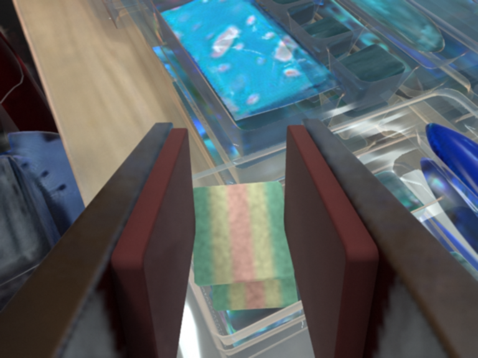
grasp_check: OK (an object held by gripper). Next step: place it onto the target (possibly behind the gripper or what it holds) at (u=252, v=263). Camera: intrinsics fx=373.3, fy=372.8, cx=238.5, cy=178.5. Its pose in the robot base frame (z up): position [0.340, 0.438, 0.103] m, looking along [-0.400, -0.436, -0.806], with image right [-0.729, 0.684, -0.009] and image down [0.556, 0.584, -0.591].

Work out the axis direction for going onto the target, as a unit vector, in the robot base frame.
[0.00, 0.00, -1.00]
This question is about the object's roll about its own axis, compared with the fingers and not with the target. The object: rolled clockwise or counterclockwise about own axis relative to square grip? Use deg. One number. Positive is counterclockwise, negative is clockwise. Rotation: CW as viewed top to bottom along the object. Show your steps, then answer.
Across its bottom, its midline runs from [193, 236] to [286, 229]
Square in the fingers, that would run from [193, 234] to [286, 231]
So it's rolled about 3° counterclockwise
Final answer: 3
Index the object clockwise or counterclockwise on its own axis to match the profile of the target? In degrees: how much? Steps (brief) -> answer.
Across its bottom, its midline runs from [193, 236] to [286, 229]
Matched to the target, that would run from [193, 235] to [286, 230]
So it's rolled about 2° counterclockwise
Final answer: 2° clockwise
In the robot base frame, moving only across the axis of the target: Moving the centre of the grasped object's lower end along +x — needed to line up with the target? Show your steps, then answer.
Move right ≈ 3.1 mm, along [-0.71, 0.71, 0.00]
Move farther from the camera ≈ -0.2 mm, along [-0.71, -0.71, 0.00]
x: 3.1 × -0.71 + -0.2 × -0.71 = -2.1 mm
Final answer: No
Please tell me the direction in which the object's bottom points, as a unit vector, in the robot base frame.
[-0.16, -0.19, -0.97]
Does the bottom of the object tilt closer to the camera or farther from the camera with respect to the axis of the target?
Farther
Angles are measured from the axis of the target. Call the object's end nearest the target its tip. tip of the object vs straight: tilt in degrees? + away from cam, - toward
+14°
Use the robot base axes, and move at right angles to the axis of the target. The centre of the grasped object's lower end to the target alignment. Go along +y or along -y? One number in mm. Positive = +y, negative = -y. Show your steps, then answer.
Move right ≈ 3.1 mm, along [-0.71, 0.71, 0.00]
Move farther from the camera ≈ -0.2 mm, along [-0.71, -0.71, 0.00]
y: 3.1 × 0.71 + -0.2 × -0.71 = 2.3 mm
Final answer: 2.3
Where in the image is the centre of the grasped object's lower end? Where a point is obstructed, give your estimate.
[240, 233]
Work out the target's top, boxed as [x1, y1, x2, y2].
[211, 224, 299, 308]
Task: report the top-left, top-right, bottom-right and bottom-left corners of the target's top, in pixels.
[211, 228], [287, 224], [299, 303], [212, 308]
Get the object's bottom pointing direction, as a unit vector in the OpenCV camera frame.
[0.00, 0.37, 0.93]
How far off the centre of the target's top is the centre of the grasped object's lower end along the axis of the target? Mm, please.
16.1 mm
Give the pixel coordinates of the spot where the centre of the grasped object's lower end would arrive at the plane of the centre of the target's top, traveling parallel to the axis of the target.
[240, 262]
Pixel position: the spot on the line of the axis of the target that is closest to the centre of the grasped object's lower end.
[254, 233]
